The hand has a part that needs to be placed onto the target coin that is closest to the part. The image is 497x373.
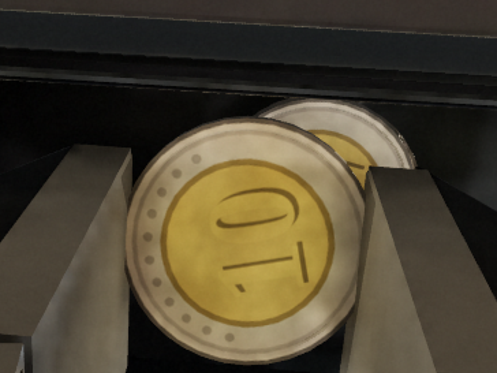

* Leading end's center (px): (247, 240)
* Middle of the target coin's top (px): (314, 194)
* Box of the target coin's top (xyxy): [216, 99, 415, 281]
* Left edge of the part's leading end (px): (123, 243)
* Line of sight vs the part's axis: 15.3°
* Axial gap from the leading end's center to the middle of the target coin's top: 22.5 mm
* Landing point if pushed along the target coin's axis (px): (252, 166)
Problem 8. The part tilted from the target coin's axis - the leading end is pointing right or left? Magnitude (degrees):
1.3° left
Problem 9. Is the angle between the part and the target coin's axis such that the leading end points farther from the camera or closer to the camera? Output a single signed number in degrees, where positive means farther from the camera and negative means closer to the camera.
10.5
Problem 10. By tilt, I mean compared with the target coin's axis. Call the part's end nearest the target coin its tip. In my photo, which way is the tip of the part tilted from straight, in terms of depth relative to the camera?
Away from the camera
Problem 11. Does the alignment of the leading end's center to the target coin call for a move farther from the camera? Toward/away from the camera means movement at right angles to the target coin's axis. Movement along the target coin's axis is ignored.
Yes
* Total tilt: 10.6°
